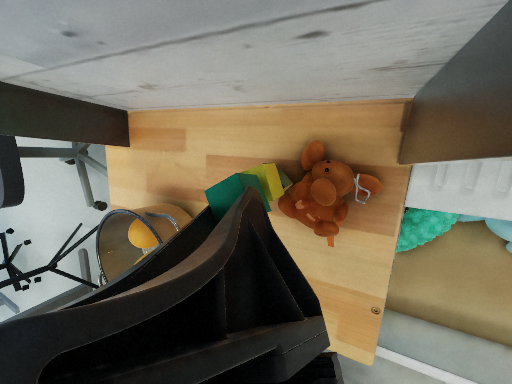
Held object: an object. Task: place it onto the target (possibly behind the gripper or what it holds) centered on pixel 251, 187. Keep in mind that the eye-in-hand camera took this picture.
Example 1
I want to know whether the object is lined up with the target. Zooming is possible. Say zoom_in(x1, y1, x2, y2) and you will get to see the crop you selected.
zoom_in(200, 130, 310, 240)
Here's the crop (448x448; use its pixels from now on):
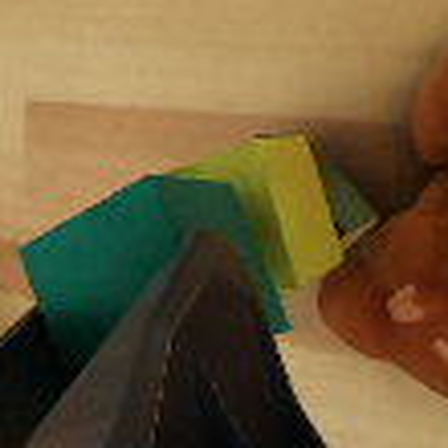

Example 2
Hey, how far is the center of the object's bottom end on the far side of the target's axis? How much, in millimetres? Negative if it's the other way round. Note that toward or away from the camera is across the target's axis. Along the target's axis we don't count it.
3.6

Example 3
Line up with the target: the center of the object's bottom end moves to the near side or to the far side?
near side

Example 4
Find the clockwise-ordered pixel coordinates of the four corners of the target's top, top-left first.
(122, 186), (254, 137), (301, 287), (166, 323)

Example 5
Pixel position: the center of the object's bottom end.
(198, 285)

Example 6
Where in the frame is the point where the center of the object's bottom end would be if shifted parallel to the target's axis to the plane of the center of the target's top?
(207, 281)

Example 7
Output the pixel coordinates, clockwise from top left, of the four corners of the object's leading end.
(113, 244), (232, 180), (294, 330), (167, 384)

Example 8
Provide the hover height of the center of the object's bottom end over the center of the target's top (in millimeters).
3.9 mm

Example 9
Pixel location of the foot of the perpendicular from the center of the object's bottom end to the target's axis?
(199, 237)

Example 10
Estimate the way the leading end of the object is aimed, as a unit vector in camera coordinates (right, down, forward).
[0.44, -0.03, 0.90]

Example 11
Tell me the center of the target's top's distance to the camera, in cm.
15.8 cm

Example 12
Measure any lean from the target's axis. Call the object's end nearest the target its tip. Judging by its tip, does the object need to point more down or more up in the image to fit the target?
up

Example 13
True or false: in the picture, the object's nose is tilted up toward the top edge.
False

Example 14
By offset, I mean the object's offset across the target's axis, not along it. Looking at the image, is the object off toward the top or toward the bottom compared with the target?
It's off toward the bottom of the image.

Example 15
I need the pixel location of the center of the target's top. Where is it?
(208, 234)

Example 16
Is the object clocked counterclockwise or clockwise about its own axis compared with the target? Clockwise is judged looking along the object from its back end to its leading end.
counterclockwise

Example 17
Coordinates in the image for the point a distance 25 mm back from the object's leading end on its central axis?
(124, 295)
